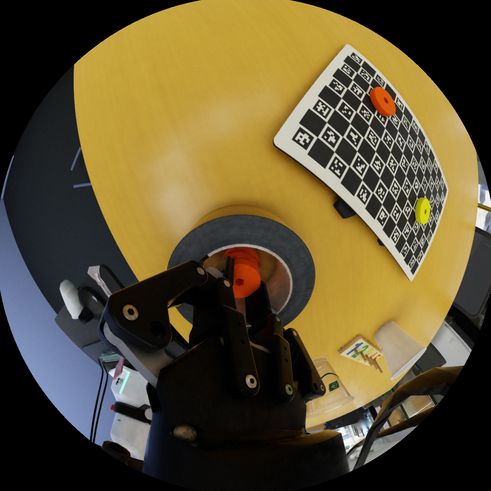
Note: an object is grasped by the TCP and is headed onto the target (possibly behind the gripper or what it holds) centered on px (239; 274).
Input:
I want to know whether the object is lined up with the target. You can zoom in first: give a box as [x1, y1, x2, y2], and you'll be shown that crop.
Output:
[180, 230, 280, 330]
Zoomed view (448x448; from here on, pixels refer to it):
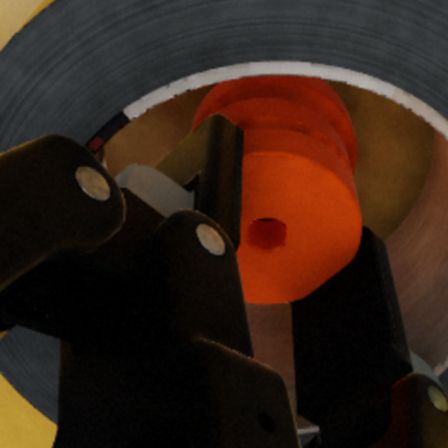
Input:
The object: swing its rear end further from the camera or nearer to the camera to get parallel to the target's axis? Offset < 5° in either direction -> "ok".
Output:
ok
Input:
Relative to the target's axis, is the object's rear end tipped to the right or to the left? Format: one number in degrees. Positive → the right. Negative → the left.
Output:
-1
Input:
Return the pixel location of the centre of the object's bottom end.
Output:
(266, 205)
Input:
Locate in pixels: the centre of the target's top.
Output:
(266, 198)
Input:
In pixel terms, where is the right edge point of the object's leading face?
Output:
(357, 201)
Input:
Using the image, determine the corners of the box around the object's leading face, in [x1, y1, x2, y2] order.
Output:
[176, 126, 357, 274]
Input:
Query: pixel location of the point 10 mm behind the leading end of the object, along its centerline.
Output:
(267, 235)
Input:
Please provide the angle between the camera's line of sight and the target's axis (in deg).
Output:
31
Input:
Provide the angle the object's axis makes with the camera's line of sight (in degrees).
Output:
35
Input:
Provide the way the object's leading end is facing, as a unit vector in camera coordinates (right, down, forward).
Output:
[-0.04, -0.42, 0.91]
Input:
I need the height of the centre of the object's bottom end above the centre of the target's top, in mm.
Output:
2.6
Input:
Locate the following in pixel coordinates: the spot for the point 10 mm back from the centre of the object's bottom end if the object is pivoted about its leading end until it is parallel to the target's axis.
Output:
(267, 232)
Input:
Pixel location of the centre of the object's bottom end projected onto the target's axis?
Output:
(266, 205)
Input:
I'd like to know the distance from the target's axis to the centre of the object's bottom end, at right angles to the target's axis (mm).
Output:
0.1
